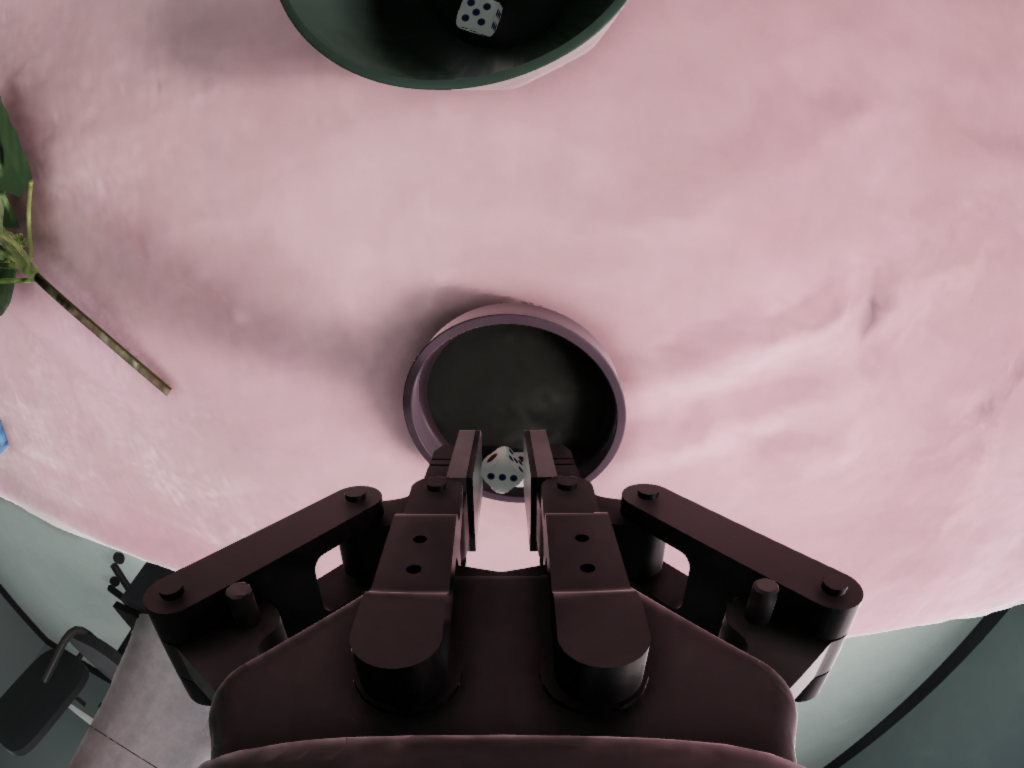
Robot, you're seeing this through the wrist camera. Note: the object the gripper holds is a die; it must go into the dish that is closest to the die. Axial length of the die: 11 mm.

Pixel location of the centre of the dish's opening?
[512, 420]
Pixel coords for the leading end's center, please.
[503, 462]
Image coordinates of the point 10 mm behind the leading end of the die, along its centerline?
[502, 476]
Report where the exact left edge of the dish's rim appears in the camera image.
[411, 399]
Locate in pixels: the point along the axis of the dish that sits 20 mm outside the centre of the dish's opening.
[505, 454]
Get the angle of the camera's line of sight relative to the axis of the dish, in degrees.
35
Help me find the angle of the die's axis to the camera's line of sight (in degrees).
25
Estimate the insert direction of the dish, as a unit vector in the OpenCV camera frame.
[0.12, -0.50, 0.86]
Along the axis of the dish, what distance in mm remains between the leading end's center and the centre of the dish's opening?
23.8 mm
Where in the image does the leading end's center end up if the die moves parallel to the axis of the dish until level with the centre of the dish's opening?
[511, 422]
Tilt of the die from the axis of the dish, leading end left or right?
left
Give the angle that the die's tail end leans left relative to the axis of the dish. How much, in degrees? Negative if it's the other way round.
-4
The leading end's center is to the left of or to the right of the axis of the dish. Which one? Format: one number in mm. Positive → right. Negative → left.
-0.1
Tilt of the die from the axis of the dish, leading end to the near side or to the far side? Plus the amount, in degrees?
16° to the far side
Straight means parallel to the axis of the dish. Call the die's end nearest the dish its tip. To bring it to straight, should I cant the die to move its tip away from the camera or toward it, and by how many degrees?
Tip toward the camera, 16°
